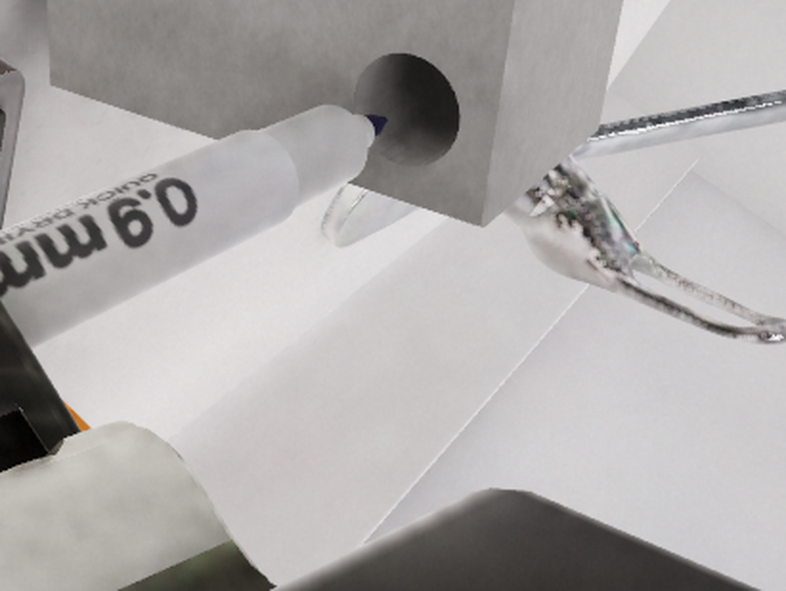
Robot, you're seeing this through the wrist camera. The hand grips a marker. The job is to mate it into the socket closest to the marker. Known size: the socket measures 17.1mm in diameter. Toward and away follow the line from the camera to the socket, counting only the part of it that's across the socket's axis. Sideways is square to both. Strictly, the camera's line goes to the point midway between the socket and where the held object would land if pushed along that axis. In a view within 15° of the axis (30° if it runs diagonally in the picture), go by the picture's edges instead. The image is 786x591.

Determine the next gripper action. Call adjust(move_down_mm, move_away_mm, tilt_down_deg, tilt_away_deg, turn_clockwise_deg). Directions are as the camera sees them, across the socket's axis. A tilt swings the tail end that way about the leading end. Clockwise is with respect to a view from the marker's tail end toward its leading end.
adjust(0.3, 1.8, 3, 1, 0)
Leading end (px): (385, 119)
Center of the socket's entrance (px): (405, 110)
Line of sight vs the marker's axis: 33°
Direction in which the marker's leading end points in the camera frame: [0.62, -0.27, 0.74]
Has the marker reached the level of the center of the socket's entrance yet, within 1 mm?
No
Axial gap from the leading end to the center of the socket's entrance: 8 mm
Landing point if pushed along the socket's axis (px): (413, 103)
